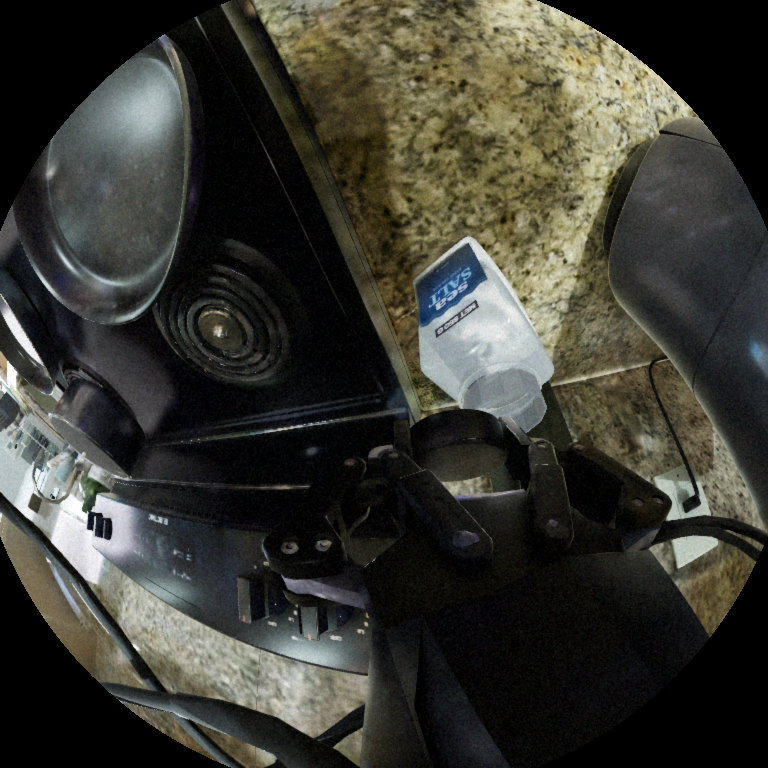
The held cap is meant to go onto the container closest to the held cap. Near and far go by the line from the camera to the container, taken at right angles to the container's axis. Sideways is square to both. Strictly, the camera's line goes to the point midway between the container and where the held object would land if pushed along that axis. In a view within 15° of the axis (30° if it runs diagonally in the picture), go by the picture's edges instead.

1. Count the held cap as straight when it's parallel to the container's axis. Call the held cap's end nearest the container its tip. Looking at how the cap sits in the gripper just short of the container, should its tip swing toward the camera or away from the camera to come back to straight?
Its tip should swing 4° away from the camera.
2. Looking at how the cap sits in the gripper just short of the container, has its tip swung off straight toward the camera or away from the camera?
Its tip has swung 4° toward the camera.
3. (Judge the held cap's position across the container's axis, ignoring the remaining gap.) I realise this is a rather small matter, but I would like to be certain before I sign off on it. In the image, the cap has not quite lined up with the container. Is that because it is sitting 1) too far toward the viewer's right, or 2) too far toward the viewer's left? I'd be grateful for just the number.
2
